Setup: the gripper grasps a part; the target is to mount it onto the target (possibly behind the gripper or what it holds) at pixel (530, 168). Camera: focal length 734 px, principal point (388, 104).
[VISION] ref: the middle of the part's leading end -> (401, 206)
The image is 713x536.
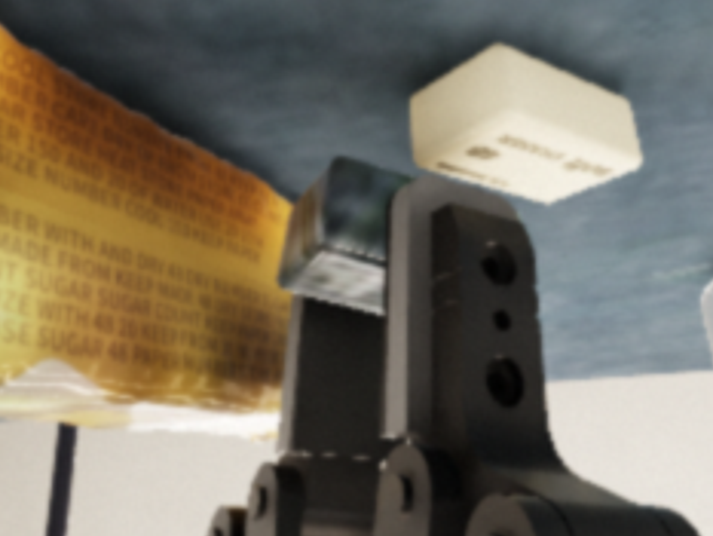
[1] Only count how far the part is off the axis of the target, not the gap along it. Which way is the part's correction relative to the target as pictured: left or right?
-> Right
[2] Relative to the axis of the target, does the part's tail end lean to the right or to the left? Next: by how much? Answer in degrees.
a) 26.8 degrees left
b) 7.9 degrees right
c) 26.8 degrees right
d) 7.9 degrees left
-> d
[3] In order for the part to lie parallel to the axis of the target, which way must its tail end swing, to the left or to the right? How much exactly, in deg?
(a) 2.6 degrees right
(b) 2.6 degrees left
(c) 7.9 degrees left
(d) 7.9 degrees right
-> d
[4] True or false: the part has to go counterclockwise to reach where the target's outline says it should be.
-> False.
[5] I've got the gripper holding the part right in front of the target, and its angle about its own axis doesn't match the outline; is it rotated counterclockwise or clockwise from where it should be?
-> It's rotated 14.9° counterclockwise from where it should be.
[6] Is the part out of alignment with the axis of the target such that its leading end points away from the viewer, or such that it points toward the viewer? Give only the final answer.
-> away
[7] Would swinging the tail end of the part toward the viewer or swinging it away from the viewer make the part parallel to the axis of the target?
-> away
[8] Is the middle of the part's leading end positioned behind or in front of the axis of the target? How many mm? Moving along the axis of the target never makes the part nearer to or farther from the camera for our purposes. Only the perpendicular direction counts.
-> 7.5 mm in front
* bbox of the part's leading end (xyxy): [288, 148, 524, 253]
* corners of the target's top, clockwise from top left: (410, 168), (508, 117), (646, 168), (547, 206)
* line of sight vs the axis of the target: 67.8 degrees
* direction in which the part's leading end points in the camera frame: [0.11, -0.83, 0.55]
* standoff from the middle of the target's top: 8.3 mm
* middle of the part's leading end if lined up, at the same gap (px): (536, 208)
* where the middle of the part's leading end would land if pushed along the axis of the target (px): (399, 164)
